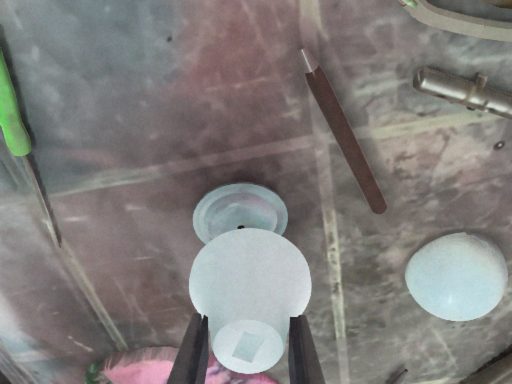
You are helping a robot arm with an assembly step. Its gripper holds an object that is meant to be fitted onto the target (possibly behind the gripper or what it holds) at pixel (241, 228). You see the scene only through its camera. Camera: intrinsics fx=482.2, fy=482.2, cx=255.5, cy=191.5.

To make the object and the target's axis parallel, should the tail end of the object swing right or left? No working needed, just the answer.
right
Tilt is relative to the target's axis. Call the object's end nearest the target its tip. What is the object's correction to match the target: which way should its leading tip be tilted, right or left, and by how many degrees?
Left, 4 degrees
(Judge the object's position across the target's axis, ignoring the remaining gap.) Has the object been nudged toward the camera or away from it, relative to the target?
Away from it
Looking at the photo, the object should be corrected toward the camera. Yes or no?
Yes
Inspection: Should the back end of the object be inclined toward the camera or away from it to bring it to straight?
The back end should be inclined 14° away from the camera.
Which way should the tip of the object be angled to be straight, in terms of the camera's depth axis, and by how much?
Toward the camera, 14°
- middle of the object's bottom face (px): (250, 278)
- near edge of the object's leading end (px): (247, 227)
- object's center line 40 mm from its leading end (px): (248, 335)
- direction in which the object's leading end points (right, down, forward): [0.01, -0.42, 0.91]
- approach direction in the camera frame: [-0.07, -0.62, 0.78]
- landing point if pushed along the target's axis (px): (247, 238)
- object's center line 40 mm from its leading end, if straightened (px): (256, 350)
